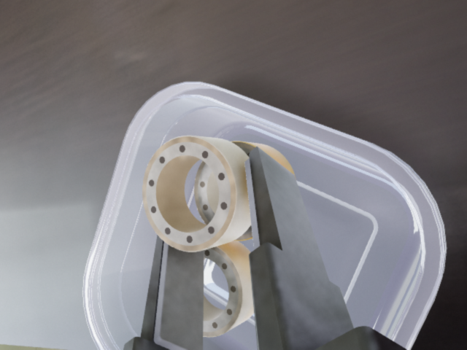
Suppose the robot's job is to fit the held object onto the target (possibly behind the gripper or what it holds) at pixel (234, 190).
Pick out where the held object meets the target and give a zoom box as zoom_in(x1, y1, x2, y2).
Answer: zoom_in(90, 110, 310, 330)
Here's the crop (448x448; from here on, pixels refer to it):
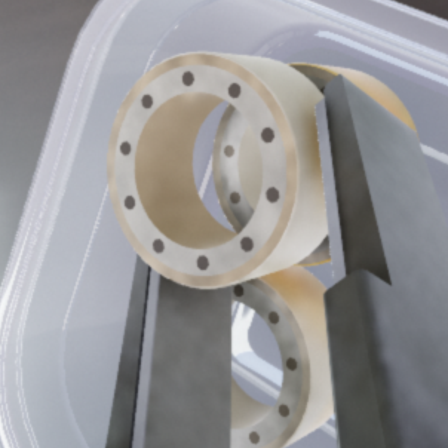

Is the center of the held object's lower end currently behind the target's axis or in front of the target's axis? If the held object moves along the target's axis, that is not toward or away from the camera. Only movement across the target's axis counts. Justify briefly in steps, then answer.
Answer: Leading end at (251, 164), target at (293, 164)
Gap along the axis ≈ 12.8 mm
Pushed straight on, it lands at (285, 162)
Its miss has a component of 7.6 px away from the viewer
Scale that way ≈ 4.27 px/mm
Offset = 7.6 / 4.27 = 1.8 mm
Answer: Behind

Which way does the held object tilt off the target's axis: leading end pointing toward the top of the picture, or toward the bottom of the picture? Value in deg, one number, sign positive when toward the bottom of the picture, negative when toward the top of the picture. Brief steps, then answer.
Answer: Leading end at (251, 164)
10 mm back along its center line: (221, 167)
If it were straight, that would be at (220, 166)
The difference has a component of 1.2 px toward the bottom of the picture
At about 5.56 px/mm, that's 1.2 / 5.56 = 0.2 mm
Its tail end leans asin(0.2 / 10) = 1° that way, so its leading end points toward the top of the picture
Answer: -1

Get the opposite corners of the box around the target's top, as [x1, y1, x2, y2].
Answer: [211, 62, 385, 267]

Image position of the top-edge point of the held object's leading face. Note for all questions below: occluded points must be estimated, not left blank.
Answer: (243, 57)

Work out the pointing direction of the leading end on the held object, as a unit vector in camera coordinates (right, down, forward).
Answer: [0.50, -0.02, 0.87]

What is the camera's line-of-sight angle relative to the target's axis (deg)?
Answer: 30°
